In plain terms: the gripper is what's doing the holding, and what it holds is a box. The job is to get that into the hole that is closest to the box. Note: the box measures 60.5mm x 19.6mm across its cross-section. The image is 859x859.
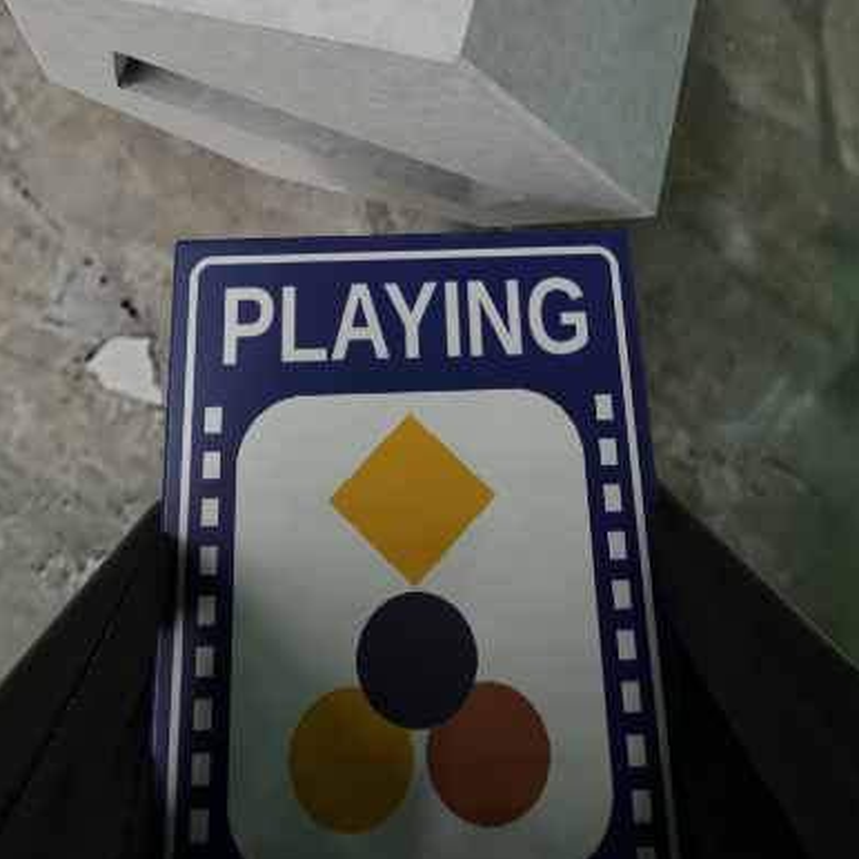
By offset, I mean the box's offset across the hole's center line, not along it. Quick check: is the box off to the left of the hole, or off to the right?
It's off to the right.
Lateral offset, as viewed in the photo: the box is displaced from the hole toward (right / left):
Right
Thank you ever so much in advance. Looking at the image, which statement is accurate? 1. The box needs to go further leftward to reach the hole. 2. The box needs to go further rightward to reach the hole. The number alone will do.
1
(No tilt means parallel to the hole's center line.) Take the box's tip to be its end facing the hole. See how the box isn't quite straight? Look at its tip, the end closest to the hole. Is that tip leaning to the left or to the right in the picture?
Left
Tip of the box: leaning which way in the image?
Left
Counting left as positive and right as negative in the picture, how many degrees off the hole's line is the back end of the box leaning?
-17°
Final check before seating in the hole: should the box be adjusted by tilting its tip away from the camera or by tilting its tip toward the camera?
It should be adjusted by tilting its tip 3° toward the camera.
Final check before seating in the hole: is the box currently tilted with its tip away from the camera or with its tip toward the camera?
It is tilted with its tip 3° away from the camera.
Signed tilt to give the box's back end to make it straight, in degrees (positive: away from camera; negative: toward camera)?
+3°
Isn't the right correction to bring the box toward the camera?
No
